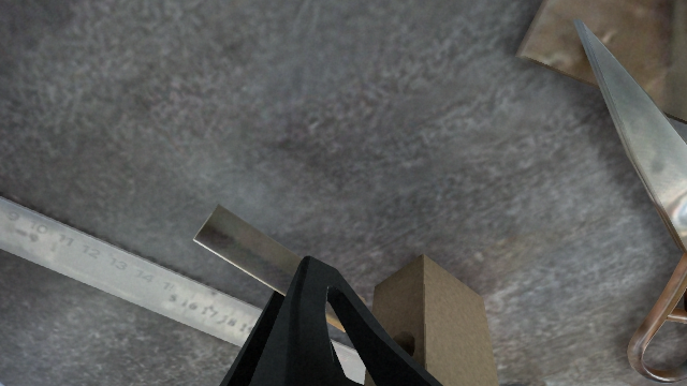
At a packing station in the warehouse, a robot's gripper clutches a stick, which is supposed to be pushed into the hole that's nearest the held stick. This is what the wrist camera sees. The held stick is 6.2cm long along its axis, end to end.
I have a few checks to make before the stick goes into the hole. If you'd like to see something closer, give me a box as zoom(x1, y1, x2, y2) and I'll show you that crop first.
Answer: zoom(200, 126, 460, 386)
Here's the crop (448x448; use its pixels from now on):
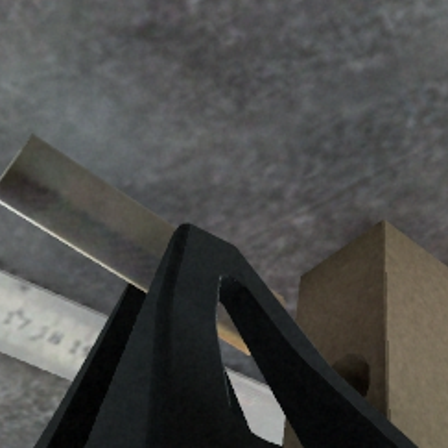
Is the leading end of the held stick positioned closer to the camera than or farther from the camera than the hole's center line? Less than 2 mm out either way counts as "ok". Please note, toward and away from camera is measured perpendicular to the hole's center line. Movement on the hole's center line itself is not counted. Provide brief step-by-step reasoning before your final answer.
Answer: Leading end at (265, 325), hole at (341, 391)
Gap along the axis ≈ 17.8 mm
Pushed straight in, it lands at (326, 365)
Its miss has a component of 25.1 px farther from the camera
Scale that way ≈ 2.71 px/mm
Offset = 25.1 / 2.71 = 9.3 mm
=> Farther
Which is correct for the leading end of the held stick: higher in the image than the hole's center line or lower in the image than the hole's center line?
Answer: Higher
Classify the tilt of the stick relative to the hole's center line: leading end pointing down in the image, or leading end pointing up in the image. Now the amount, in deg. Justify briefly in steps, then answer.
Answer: Leading end at (265, 325)
50 mm back along its center line: (64, 200)
If it were straight, that would be at (66, 197)
The difference has a component of 3.4 px down in the image
At about 5.38 px/mm, that's 3.4 / 5.38 = 0.6 mm
Its rear end leans asin(0.6 / 50) = 1° that way, so its leading end points up in the image
=> Up, 1°
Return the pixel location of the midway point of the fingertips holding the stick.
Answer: (183, 261)
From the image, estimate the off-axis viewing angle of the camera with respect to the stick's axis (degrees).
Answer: 63°
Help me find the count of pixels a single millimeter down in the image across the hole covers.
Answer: 5.1
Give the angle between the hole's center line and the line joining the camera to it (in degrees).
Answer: 56°
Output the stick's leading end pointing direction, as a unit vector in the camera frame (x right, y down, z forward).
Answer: [0.78, 0.57, 0.27]
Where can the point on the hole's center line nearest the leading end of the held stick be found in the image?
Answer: (275, 349)
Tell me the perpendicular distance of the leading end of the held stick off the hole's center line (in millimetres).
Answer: 9.7 mm
